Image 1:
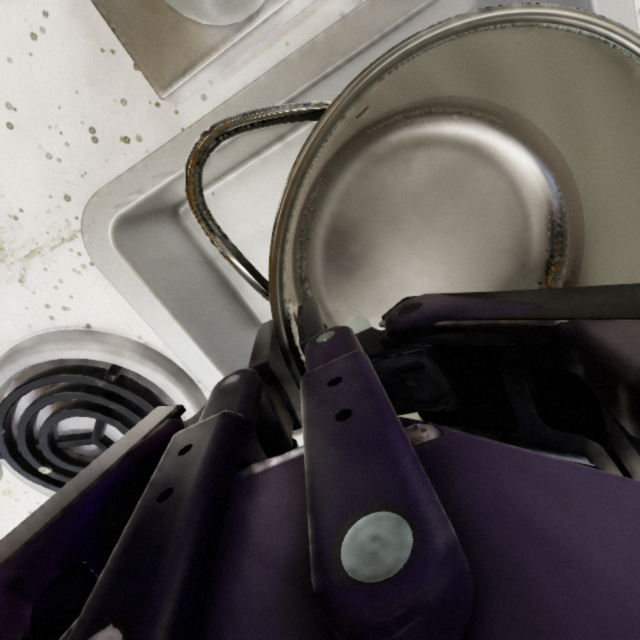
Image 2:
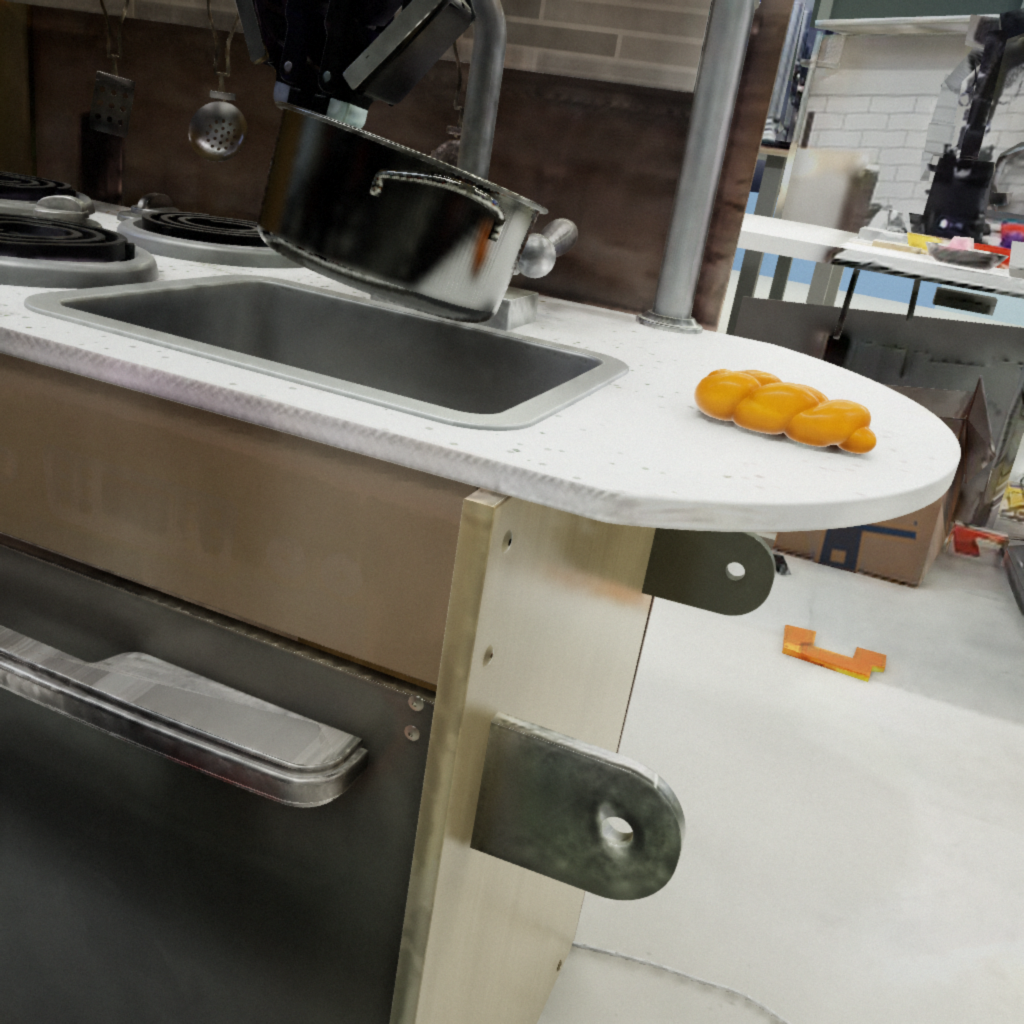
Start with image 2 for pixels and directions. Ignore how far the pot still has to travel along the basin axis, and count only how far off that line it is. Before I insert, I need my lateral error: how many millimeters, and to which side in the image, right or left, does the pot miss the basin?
10.5 mm, right
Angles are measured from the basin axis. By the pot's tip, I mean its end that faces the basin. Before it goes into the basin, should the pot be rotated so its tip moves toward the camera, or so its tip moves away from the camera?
It should be rotated so its tip moves away from the camera.
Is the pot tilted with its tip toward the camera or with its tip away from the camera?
It's tilted 3° with its tip toward the camera.
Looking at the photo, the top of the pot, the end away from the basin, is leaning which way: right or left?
right
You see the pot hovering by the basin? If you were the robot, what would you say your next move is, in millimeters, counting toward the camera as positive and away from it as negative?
-9.1 mm
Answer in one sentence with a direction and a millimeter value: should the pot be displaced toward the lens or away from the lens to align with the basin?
It should be displaced 9.1 mm away from the lens.
